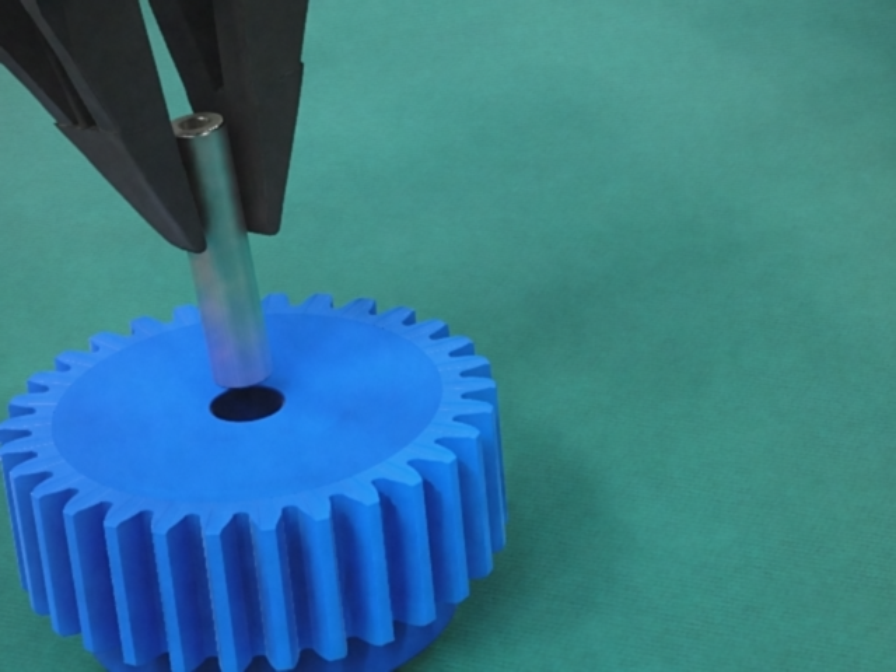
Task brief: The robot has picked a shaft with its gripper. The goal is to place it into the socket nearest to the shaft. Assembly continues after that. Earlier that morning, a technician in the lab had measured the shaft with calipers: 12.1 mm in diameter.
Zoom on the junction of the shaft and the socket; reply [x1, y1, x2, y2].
[50, 170, 370, 490]
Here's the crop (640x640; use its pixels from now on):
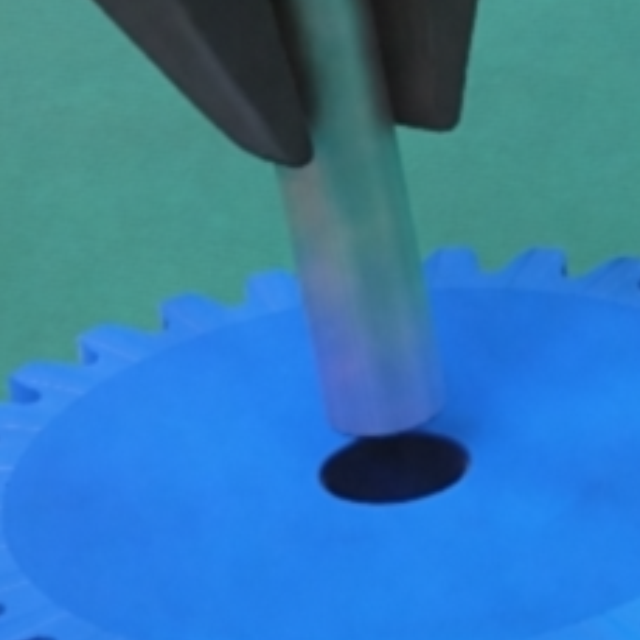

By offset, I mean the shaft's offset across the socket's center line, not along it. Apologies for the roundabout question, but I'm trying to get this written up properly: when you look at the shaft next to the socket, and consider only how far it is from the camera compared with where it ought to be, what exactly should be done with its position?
Move it closer to the camera

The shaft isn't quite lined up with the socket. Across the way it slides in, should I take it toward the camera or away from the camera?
toward

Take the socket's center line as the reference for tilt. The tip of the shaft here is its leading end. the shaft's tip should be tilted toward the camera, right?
no

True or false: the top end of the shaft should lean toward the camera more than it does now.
True

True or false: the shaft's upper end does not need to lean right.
false

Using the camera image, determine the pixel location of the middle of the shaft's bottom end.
[387, 411]

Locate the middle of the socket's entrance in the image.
[394, 467]

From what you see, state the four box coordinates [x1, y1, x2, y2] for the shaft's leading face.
[326, 384, 448, 439]

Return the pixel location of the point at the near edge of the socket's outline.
[398, 500]

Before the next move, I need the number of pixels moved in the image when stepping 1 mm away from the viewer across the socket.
4.8

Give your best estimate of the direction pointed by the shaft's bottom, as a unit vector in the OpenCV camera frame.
[0.15, 0.90, 0.41]

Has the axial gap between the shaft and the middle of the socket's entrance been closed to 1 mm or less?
no

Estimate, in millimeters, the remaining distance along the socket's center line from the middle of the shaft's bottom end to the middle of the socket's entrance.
4.0 mm

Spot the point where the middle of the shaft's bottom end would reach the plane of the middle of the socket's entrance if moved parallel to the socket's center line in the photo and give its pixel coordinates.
[392, 447]
